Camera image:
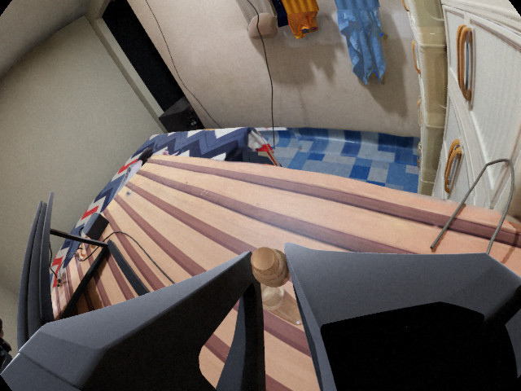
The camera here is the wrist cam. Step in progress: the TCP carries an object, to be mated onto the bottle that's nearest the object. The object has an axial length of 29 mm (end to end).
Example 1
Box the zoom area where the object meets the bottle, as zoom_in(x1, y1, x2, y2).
zoom_in(190, 200, 320, 330)
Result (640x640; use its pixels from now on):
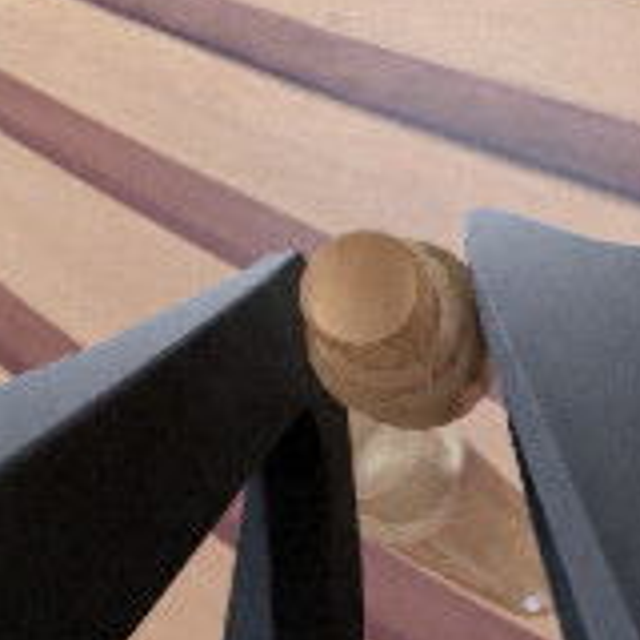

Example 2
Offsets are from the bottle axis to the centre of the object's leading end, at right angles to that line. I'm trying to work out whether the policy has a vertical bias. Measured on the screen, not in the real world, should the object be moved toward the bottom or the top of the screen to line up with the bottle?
Bottom

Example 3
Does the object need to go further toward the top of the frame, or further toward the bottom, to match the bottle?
Further toward the bottom

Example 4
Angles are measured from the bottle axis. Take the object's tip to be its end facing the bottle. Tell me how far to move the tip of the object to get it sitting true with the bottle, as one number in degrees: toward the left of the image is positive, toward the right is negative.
-11°

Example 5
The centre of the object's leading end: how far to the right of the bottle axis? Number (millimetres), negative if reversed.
7.1

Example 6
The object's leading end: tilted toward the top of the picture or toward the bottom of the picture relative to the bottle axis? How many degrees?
up, 15°

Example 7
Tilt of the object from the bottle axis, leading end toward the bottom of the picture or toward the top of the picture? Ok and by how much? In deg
up, 15°
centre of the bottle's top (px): (363, 444)
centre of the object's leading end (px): (418, 350)
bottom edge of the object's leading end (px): (423, 431)
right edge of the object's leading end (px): (499, 338)
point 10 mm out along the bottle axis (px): (318, 408)
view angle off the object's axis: 10°
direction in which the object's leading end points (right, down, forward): [0.18, 0.45, 0.87]
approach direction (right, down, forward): [0.38, 0.63, 0.67]
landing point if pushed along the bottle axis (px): (437, 370)
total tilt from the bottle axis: 19°
